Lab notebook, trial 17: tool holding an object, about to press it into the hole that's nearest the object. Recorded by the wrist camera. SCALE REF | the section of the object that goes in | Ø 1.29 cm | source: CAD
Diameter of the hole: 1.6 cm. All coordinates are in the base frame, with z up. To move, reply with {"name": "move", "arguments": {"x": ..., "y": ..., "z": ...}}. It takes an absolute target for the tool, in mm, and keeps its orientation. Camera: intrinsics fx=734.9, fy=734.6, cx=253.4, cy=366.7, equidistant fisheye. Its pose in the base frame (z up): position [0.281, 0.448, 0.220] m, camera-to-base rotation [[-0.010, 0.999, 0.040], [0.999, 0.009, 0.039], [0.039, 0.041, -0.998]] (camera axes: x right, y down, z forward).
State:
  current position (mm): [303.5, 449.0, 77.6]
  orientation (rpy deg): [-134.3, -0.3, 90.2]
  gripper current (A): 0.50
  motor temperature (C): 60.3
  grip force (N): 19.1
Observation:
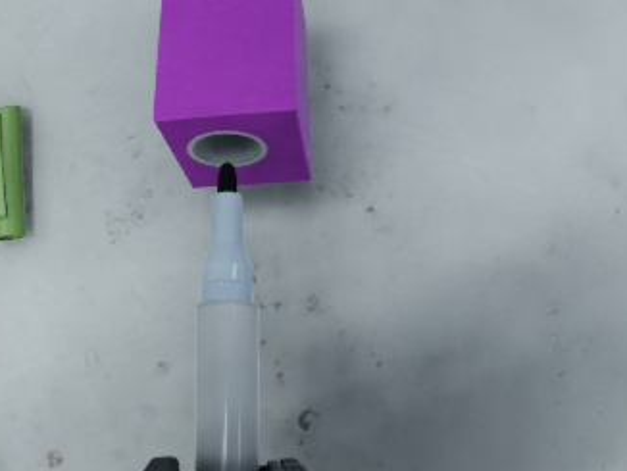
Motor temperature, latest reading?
60.3 C
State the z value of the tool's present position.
77.6
